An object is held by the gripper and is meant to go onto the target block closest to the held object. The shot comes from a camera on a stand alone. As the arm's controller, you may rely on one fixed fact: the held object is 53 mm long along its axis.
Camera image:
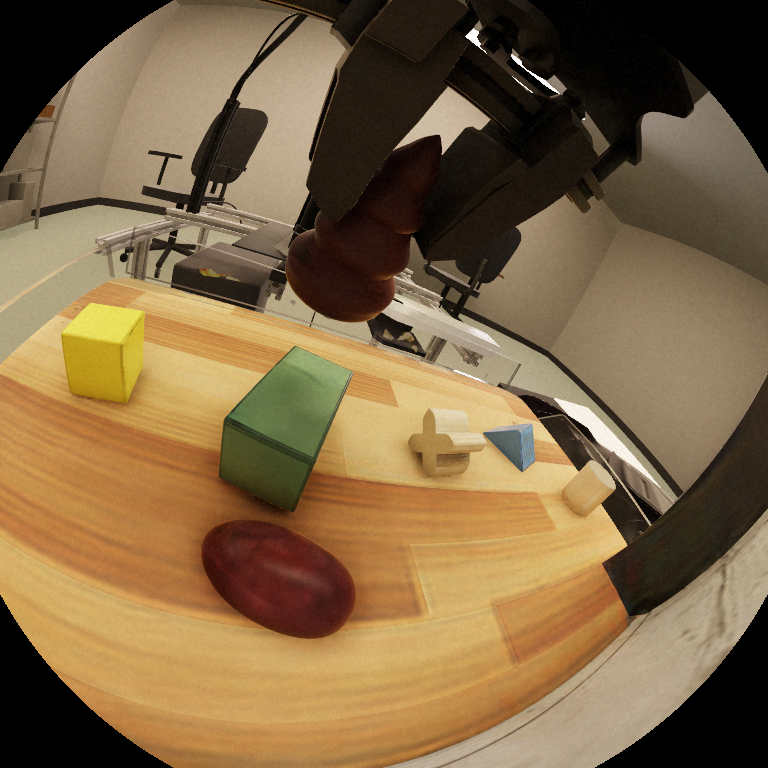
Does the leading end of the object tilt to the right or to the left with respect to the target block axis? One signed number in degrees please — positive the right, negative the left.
-8

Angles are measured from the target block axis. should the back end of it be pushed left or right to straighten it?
left

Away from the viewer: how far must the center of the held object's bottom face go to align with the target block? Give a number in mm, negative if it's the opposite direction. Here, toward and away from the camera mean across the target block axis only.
0

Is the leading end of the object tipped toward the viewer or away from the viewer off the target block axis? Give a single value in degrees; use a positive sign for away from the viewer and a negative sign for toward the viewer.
23

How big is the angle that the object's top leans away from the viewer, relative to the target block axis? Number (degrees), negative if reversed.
-23

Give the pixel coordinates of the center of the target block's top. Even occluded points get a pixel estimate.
[301, 389]

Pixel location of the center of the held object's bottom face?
[332, 286]

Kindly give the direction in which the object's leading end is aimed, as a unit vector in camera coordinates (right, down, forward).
[-0.52, 0.48, 0.71]

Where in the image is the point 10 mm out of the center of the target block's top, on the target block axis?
[309, 366]

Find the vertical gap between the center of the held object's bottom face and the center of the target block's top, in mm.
39 mm

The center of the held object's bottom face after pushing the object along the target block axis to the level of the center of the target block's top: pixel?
[295, 388]

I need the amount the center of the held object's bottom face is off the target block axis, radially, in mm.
2 mm
